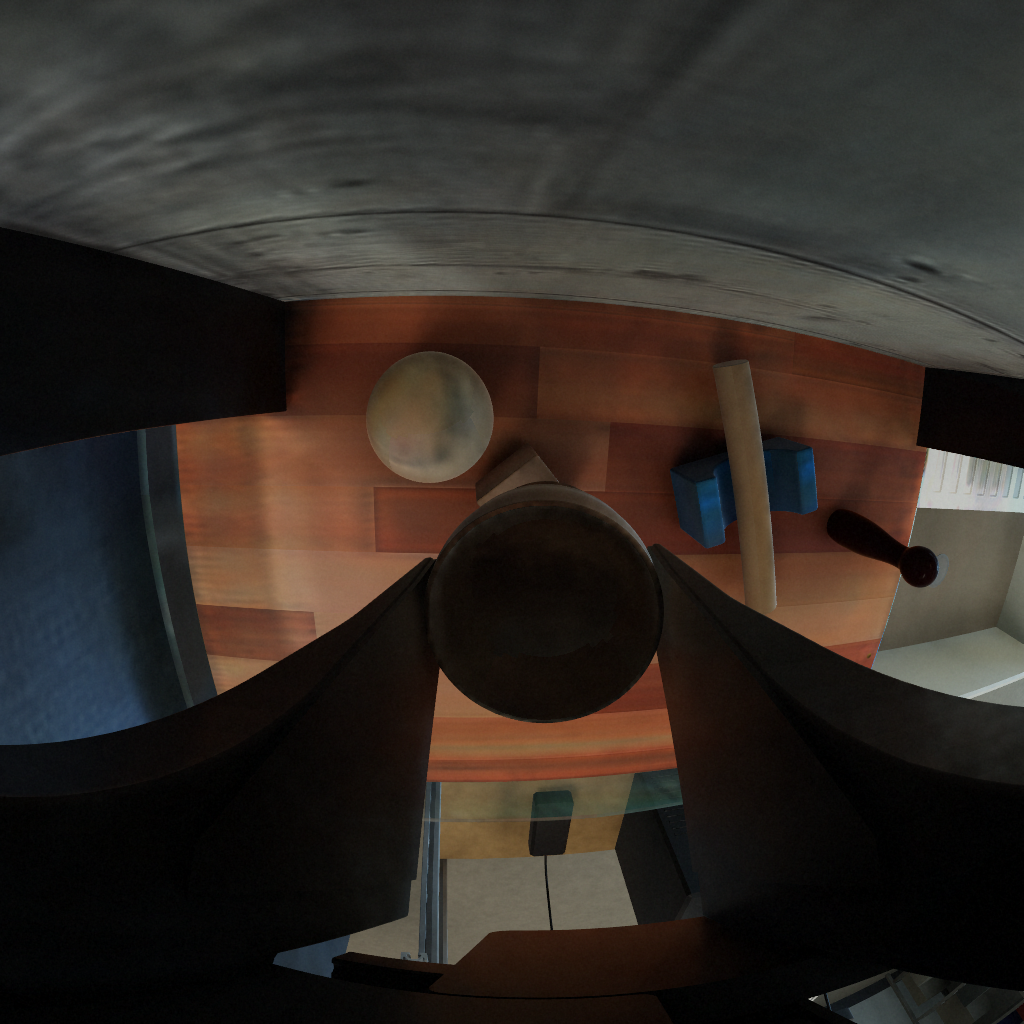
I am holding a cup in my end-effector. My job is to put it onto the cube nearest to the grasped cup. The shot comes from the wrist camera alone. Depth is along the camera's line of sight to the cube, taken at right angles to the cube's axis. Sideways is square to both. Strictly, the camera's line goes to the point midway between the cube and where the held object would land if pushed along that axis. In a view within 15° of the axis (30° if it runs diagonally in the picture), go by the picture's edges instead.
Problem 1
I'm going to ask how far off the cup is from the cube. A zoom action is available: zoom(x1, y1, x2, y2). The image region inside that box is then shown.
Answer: zoom(370, 460, 710, 800)
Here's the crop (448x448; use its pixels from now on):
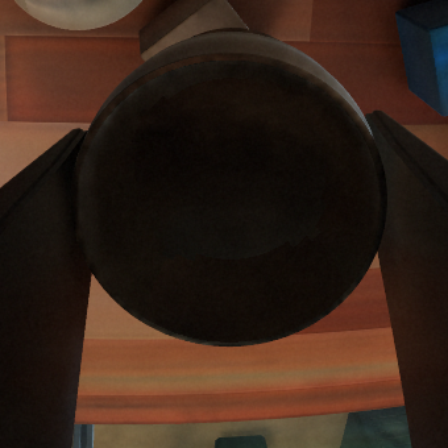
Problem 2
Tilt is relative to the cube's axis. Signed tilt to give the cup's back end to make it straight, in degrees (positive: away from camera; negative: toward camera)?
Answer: +9.4°
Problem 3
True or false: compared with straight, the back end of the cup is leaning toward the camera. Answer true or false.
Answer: true
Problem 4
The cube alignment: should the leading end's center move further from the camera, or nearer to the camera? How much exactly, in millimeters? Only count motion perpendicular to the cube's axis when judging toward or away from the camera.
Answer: 1.4 mm nearer
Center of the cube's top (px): (211, 64)
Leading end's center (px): (232, 117)
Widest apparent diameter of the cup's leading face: 180 px
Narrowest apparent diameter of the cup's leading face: 174 px
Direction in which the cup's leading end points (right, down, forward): [0.07, -0.17, 0.98]
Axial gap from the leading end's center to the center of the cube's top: 39.1 mm
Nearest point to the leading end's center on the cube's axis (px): (232, 111)
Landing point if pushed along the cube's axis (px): (211, 69)
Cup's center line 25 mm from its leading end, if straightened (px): (251, 162)
